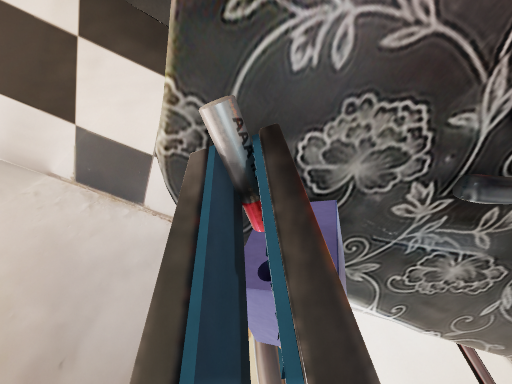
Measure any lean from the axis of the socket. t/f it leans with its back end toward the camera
true
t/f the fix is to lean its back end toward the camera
false
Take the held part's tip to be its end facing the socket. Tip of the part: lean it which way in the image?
Left
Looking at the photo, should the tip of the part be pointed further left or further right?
It should be pointed further left.
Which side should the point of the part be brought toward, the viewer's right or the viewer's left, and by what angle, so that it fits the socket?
The viewer's left, 2.7°
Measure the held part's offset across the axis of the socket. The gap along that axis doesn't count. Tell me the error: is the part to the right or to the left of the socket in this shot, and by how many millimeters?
To the right, 4.9 millimeters
